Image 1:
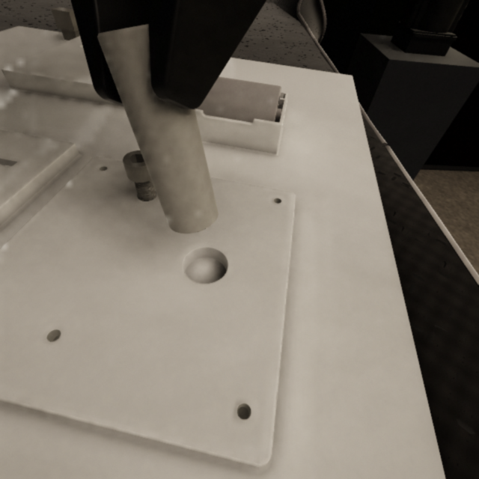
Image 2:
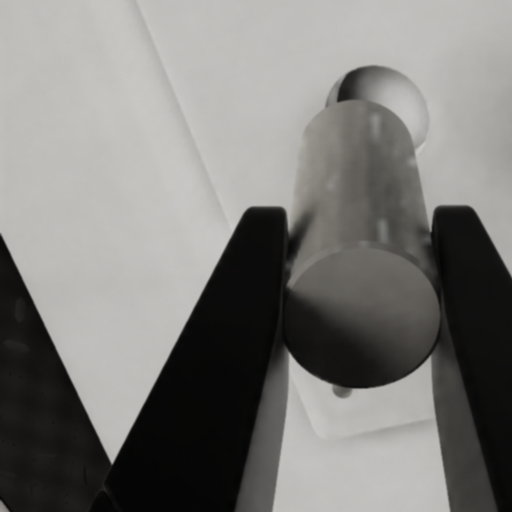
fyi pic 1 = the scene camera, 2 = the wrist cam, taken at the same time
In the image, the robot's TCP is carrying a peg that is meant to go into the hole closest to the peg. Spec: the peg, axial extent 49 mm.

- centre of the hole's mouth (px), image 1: (205, 264)
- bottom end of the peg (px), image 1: (193, 218)
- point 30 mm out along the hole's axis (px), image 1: (203, 205)
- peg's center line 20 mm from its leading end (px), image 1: (176, 159)
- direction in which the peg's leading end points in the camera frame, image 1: [0.14, 0.76, 0.63]
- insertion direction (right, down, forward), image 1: [-0.07, 0.66, 0.75]
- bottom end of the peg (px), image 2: (356, 154)
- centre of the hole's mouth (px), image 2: (377, 118)
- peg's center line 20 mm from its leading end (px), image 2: (358, 207)
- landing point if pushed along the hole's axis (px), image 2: (394, 109)
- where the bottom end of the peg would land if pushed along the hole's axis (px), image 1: (196, 263)
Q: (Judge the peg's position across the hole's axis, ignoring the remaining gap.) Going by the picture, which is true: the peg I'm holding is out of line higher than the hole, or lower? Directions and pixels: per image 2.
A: higher
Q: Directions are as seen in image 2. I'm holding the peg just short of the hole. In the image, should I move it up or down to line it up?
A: down
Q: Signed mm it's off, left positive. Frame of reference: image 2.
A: -3 mm
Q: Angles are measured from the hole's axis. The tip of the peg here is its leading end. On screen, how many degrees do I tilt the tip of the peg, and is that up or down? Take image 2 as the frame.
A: 2°, down
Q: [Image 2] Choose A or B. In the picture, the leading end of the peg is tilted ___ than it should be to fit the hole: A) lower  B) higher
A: B
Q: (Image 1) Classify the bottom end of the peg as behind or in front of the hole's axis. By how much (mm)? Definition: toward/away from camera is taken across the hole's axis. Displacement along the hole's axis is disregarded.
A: 0 mm
